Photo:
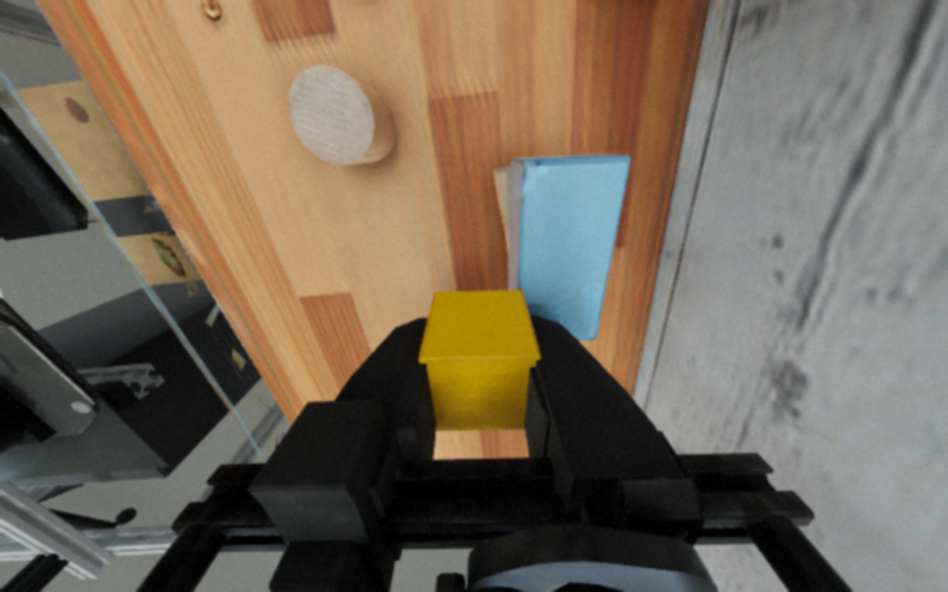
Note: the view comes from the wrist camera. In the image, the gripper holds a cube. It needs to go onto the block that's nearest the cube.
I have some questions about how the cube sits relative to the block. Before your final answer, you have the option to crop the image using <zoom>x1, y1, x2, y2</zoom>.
<zoom>260, 120, 680, 540</zoom>
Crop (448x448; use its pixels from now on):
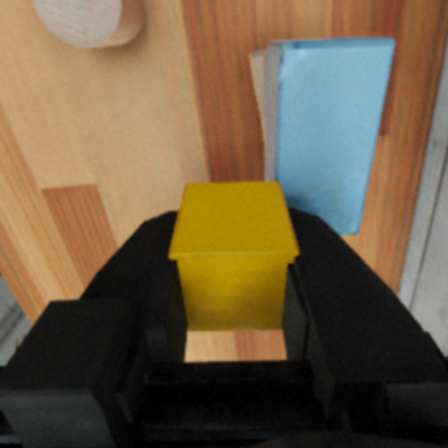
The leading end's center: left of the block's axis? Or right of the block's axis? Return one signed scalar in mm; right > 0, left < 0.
-32.6
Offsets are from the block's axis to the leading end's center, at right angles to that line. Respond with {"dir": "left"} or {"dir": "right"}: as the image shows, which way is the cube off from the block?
{"dir": "left"}
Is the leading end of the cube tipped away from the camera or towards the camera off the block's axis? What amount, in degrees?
Towards, 5.0°
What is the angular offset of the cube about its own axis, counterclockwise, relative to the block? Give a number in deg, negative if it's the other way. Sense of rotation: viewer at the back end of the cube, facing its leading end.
-0.4
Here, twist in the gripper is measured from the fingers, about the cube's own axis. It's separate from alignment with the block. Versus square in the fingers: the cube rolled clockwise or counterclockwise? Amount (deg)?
Clockwise, 0.5°
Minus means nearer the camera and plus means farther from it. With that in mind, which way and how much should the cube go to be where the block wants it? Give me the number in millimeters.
-9.9 mm
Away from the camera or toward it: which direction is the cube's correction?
Toward the camera.
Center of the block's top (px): (326, 154)
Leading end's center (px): (232, 218)
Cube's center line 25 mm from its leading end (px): (234, 281)
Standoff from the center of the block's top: 3.4 mm
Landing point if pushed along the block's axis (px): (232, 212)
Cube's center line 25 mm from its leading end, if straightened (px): (233, 274)
